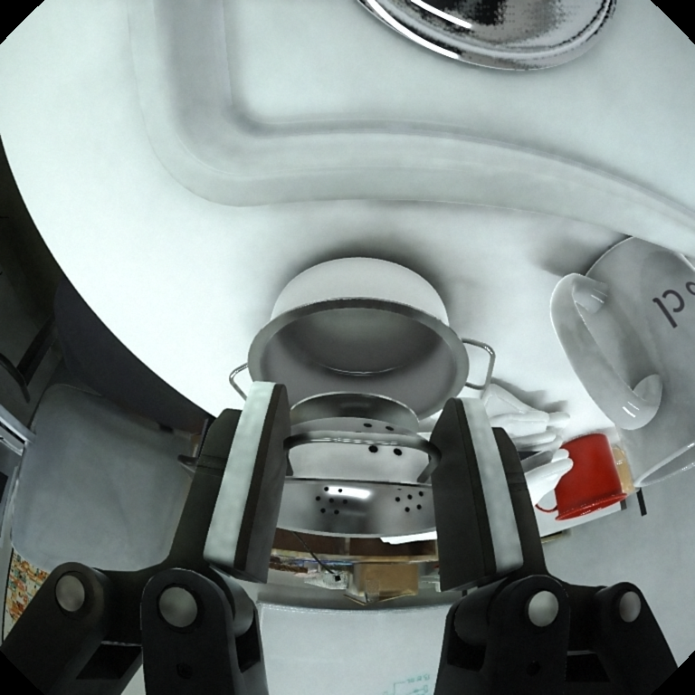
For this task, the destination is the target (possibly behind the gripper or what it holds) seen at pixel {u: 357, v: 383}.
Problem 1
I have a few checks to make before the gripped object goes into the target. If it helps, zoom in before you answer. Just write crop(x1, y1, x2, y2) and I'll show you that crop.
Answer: crop(260, 250, 580, 570)
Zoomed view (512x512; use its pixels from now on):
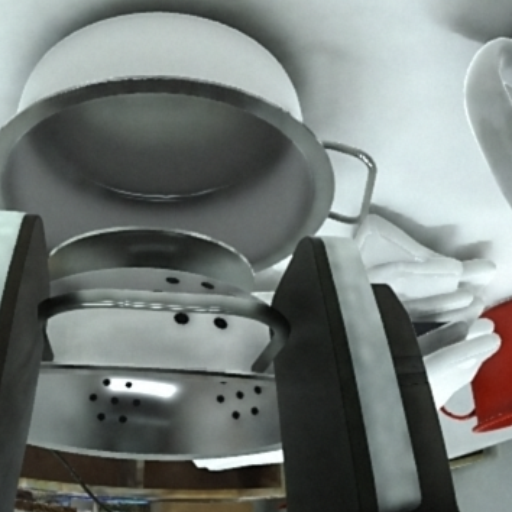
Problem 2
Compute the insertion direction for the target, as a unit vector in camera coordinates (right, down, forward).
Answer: [0.05, -0.76, 0.64]
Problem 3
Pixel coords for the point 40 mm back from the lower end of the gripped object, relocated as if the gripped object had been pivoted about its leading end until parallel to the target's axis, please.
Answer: [141, 432]
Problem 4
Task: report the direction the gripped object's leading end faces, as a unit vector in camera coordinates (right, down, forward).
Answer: [0.05, -0.75, 0.66]
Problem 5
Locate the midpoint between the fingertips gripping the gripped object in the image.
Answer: [164, 266]
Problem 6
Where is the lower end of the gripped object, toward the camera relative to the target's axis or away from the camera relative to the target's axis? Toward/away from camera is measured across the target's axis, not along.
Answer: away
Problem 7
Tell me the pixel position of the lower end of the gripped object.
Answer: [148, 284]
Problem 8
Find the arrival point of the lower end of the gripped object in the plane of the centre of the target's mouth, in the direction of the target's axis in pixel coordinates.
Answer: [151, 221]
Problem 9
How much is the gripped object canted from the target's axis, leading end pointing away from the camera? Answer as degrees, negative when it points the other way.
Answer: 1
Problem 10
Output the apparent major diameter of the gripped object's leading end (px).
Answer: 210 px
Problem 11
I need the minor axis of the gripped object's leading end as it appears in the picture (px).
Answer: 98 px
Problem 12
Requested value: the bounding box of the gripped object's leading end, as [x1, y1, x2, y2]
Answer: [43, 226, 253, 324]
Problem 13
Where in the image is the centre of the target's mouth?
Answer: [156, 213]
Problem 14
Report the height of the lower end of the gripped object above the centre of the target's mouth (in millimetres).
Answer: 20.0 mm
